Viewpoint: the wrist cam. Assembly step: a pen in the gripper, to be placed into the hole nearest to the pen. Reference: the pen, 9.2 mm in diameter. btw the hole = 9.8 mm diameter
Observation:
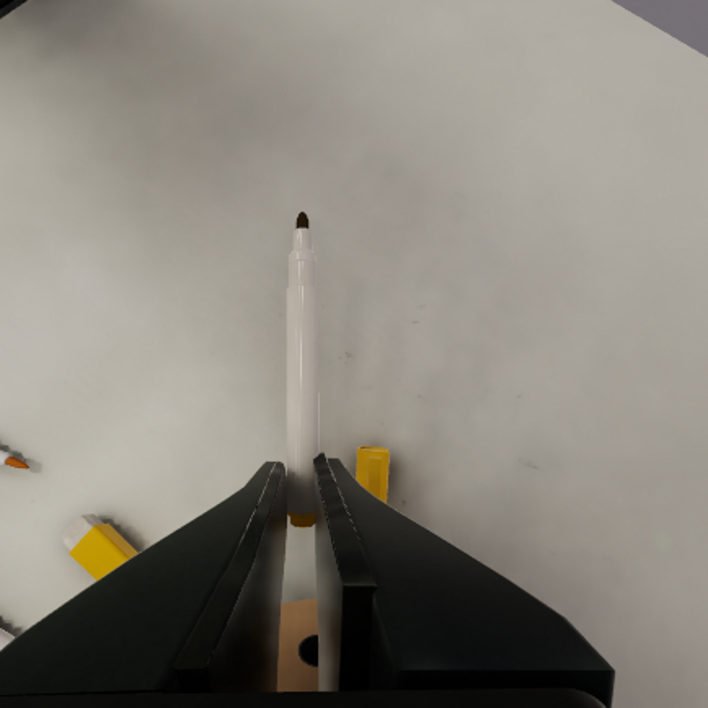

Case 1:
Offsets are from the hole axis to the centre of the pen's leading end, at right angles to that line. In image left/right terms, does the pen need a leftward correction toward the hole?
No

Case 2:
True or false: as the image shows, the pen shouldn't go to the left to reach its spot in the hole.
True

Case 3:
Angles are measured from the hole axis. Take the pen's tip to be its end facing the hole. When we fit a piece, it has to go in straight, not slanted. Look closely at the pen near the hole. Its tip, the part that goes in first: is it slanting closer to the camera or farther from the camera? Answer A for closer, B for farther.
A

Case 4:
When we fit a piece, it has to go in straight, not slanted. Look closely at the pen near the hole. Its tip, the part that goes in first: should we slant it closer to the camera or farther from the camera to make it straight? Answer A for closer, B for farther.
B

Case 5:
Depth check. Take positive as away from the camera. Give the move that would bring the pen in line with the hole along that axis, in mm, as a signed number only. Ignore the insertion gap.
-8.2
